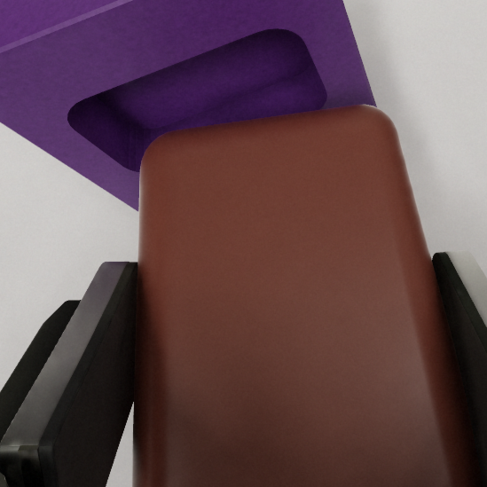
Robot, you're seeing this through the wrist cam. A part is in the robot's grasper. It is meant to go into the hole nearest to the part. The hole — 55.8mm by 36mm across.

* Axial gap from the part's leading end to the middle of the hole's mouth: 7.6 mm
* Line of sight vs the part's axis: 69.4 degrees
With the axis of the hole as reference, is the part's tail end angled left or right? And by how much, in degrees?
Left, 4.4 degrees
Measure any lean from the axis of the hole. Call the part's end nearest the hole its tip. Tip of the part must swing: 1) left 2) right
1
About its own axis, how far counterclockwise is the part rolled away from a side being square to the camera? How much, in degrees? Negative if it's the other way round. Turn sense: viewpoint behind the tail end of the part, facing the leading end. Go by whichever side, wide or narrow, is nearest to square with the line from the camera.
1.3
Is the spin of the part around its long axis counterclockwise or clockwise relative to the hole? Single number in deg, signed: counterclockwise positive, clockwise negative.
-14.0
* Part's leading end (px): (270, 134)
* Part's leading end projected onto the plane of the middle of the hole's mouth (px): (265, 109)
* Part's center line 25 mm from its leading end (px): (284, 245)
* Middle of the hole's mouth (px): (206, 109)
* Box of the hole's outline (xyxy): [50, 18, 334, 179]
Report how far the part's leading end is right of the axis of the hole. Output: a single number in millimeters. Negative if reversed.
13.9
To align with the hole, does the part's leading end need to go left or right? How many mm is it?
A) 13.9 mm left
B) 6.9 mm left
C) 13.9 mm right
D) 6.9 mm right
A
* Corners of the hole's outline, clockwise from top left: (50, 112), (293, 18), (334, 107), (140, 179)
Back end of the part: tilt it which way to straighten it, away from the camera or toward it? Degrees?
Toward the camera, 12.3°
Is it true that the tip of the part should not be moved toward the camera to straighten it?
Yes
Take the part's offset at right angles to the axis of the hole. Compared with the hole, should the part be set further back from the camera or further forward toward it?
Further forward
